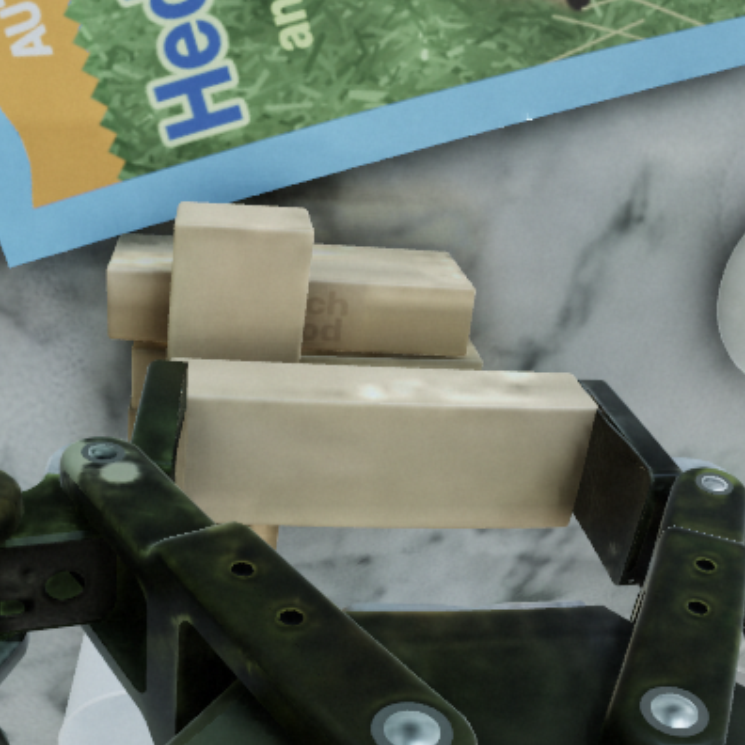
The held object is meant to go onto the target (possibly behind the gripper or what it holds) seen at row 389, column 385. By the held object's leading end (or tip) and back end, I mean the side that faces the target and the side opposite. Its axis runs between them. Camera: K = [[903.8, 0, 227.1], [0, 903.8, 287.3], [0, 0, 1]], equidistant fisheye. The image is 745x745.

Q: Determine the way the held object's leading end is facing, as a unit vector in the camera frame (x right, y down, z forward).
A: [0.01, -0.33, 0.94]

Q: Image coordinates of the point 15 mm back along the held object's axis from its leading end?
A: (382, 468)

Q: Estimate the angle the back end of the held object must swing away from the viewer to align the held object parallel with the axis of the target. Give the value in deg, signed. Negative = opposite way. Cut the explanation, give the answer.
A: 1

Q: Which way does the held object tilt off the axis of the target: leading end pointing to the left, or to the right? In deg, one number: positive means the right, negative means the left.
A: 0

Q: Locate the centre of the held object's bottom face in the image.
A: (370, 427)

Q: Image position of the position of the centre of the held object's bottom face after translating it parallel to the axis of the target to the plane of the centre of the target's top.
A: (355, 372)

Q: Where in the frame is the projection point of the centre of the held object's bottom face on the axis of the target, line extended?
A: (404, 444)

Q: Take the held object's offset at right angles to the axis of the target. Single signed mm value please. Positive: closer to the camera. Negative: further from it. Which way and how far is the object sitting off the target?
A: 6.0

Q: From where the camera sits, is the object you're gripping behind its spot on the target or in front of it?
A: In front

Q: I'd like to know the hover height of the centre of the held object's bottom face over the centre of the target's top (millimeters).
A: 23.3 mm

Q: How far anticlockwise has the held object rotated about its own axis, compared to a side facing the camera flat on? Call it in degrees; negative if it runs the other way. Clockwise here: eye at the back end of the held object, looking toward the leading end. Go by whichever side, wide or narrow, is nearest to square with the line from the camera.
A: -21

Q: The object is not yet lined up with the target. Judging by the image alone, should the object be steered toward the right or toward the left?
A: Toward the right

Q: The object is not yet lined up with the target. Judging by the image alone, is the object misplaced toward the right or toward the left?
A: Toward the left

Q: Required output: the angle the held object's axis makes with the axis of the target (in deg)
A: 1°
